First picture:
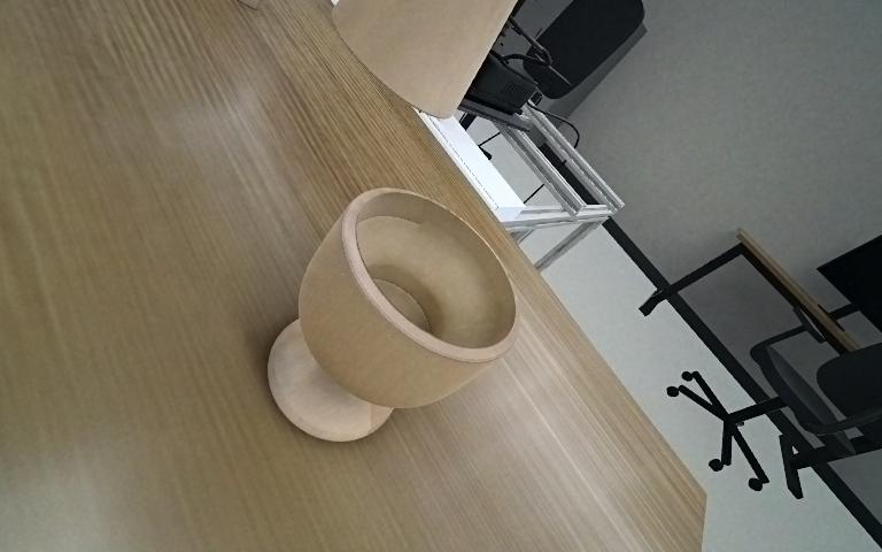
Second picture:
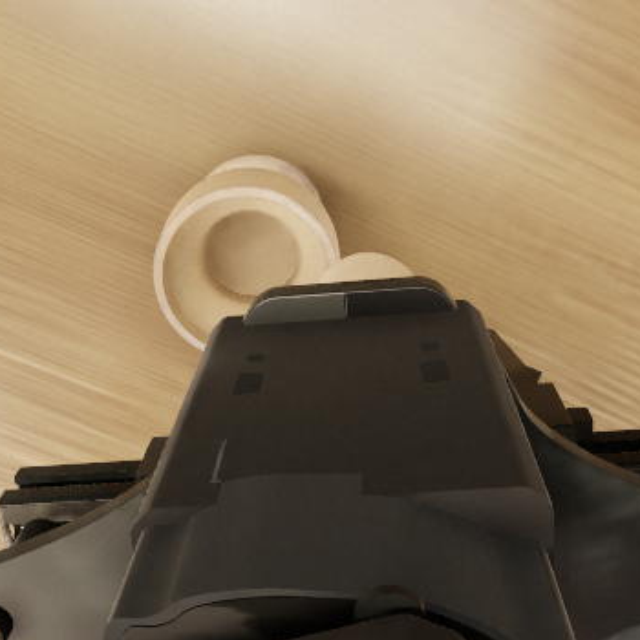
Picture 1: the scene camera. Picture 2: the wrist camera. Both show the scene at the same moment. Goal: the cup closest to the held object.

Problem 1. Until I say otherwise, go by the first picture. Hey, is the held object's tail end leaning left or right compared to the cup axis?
right
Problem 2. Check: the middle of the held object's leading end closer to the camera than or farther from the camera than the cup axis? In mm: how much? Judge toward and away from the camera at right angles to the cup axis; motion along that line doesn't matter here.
2.4 mm farther
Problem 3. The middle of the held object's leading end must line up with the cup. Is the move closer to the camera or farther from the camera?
closer
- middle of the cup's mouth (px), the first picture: [442, 263]
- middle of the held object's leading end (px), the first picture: [397, 65]
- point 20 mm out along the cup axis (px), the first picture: [502, 201]
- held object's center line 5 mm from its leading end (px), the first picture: [414, 39]
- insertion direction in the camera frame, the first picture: [-0.57, 0.58, 0.58]
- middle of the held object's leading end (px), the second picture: [368, 304]
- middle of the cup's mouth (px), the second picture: [246, 278]
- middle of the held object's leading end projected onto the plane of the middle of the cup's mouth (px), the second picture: [361, 270]
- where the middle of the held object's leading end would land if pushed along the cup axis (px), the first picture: [336, 176]
